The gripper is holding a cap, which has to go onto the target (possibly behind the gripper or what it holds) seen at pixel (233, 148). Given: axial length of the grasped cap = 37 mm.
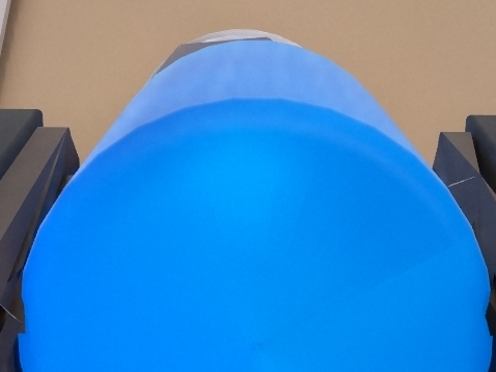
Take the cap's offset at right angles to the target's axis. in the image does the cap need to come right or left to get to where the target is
left

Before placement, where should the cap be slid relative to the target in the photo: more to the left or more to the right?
It should be slid more to the left.

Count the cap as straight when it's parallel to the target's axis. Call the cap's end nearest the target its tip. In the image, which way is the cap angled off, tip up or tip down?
Tip up

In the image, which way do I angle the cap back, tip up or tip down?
Tip down

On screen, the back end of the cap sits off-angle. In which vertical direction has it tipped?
Down

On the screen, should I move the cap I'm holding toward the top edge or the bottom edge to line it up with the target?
top

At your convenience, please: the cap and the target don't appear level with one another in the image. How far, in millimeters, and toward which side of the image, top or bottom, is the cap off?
Toward the bottom, 3.4 mm

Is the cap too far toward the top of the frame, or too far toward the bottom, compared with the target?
Too far toward the bottom
